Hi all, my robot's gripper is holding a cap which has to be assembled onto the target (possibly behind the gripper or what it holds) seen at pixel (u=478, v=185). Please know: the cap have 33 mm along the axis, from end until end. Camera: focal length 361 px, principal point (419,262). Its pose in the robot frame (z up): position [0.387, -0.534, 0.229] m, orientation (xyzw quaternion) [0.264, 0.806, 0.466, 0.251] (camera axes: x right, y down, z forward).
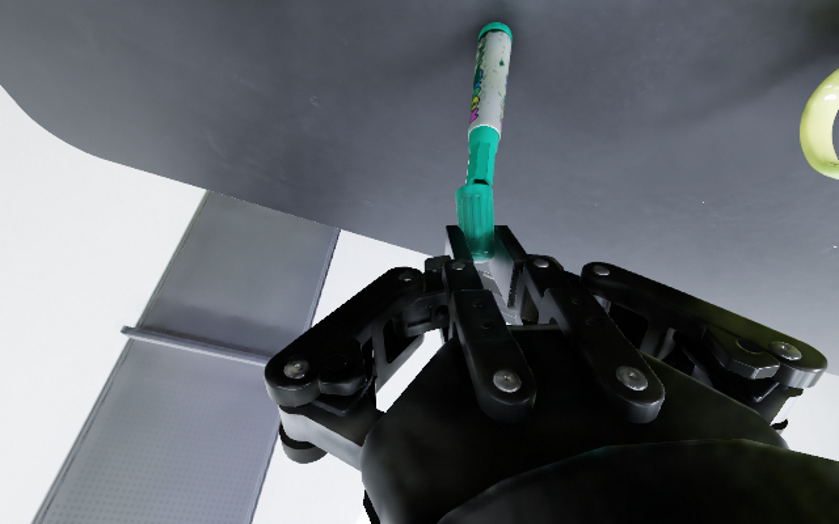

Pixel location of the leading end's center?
(473,191)
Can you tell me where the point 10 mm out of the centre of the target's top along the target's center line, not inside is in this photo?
(476,202)
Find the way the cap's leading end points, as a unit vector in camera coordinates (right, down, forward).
[-0.02, -0.97, 0.25]
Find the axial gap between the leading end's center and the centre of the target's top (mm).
5.2
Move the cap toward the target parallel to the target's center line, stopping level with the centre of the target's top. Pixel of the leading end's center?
(474,183)
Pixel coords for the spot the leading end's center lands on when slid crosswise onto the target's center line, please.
(477,194)
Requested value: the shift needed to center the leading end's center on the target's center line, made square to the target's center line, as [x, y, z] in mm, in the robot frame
[-0.6, 2.5, 0.0]
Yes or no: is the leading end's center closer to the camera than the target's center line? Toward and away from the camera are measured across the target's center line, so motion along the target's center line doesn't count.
Yes
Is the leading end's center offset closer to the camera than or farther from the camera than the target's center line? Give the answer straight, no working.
Closer
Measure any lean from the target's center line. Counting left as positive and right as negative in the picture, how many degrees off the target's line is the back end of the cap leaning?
-9°
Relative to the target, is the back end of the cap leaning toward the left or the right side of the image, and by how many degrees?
Toward the right side, 9 degrees
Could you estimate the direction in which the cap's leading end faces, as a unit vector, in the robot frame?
[0.00, -0.27, -0.96]
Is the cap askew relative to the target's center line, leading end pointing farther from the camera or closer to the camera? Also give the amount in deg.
13° closer
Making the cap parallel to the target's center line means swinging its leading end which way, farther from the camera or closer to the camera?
Farther
